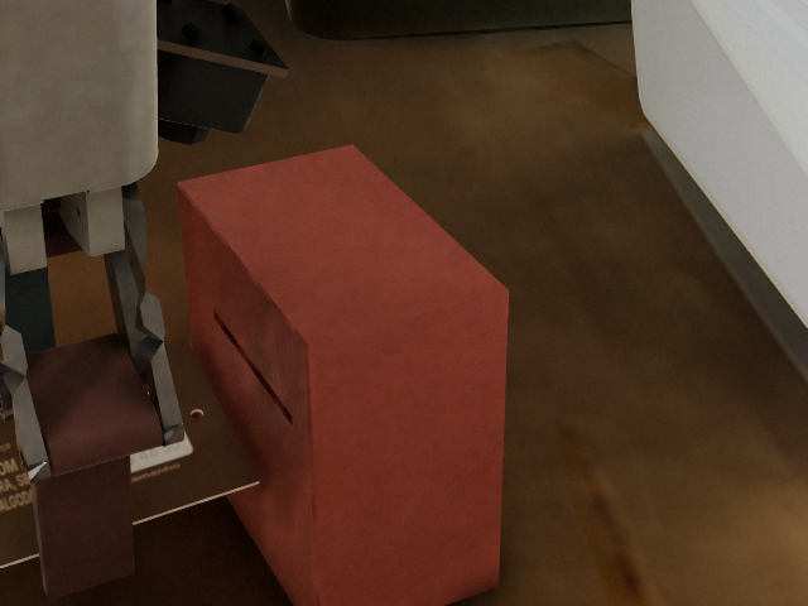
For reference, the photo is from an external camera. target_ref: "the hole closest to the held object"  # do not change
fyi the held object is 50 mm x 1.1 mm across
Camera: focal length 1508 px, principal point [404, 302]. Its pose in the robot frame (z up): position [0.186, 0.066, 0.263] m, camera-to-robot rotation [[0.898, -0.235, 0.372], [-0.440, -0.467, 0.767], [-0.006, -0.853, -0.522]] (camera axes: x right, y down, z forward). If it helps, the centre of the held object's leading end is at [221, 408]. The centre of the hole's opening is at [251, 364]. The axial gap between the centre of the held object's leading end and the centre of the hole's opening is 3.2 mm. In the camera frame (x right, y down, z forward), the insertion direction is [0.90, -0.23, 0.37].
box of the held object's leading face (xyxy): [185, 337, 259, 483]
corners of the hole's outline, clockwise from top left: [213, 309], [291, 416], [292, 426], [214, 318]
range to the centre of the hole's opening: 36.5 cm
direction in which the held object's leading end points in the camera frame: [0.89, -0.26, 0.38]
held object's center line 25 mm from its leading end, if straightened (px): [126, 434]
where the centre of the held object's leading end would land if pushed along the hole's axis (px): [232, 404]

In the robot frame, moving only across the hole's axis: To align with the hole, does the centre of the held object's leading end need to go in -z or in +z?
+z

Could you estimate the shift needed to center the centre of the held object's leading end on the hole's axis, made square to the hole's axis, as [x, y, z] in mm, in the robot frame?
[0.0, -16.6, 22.4]

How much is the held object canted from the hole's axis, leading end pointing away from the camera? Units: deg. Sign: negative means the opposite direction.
0

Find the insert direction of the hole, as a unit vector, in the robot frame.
[1.00, 0.00, 0.00]

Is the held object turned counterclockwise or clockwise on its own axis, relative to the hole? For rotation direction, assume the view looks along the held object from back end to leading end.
clockwise

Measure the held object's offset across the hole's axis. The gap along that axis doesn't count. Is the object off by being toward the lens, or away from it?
Away from the lens, 26.6 mm.

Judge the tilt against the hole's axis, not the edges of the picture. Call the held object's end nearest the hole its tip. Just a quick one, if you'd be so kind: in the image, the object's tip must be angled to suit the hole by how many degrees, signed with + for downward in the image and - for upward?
+2°

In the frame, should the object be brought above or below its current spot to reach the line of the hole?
Above

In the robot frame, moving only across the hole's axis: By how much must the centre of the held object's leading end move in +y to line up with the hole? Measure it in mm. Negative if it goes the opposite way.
-16.6
